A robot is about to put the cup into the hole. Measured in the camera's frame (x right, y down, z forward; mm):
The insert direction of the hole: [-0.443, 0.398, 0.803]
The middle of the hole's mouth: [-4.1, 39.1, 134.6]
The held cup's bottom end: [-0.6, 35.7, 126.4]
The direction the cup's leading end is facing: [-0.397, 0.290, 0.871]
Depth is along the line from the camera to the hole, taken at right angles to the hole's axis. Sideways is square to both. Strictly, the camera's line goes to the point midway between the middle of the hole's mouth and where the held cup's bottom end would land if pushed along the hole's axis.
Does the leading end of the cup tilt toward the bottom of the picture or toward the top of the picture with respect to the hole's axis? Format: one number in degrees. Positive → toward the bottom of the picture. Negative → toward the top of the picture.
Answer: -5.6

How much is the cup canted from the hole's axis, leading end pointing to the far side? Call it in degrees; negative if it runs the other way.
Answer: 5.3

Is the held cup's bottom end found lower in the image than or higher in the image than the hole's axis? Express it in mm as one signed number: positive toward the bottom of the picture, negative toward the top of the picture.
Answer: 0.2

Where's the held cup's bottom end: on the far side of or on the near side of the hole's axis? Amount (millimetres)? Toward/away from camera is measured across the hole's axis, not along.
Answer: 0.9 mm to the near side
